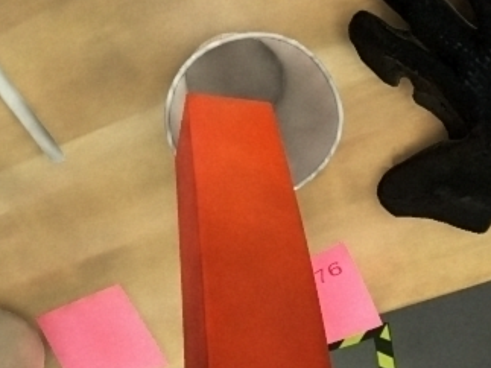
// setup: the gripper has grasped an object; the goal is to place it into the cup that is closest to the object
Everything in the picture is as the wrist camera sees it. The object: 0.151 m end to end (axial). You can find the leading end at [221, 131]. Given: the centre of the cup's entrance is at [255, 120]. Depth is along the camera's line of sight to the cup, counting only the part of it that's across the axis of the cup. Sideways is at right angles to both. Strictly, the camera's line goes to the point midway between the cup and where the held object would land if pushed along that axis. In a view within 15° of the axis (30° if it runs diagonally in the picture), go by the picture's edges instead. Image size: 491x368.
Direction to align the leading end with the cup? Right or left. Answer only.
Right
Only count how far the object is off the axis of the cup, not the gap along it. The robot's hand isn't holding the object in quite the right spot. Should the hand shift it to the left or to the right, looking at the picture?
It should shift it to the right.
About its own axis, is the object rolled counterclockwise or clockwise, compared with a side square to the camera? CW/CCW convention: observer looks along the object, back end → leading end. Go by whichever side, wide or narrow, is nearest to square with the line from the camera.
Clockwise
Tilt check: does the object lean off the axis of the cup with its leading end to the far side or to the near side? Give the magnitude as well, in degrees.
Near side, 19 deg
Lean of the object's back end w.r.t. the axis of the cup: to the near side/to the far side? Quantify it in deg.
Far side, 19 deg
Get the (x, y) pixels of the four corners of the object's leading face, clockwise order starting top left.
[186, 91], [271, 101], [251, 167], [174, 160]
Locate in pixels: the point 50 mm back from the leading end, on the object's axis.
[233, 215]
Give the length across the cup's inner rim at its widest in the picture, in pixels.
169 px
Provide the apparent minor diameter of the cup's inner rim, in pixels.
158 px
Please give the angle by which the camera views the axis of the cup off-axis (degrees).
18 deg
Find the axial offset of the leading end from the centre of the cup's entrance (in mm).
8.3 mm
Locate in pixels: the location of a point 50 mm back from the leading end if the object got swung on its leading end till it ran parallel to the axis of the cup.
[232, 174]
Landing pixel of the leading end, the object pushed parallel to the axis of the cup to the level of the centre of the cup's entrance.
[219, 126]
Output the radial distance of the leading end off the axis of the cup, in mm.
16.0 mm
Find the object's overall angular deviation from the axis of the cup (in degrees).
20 deg
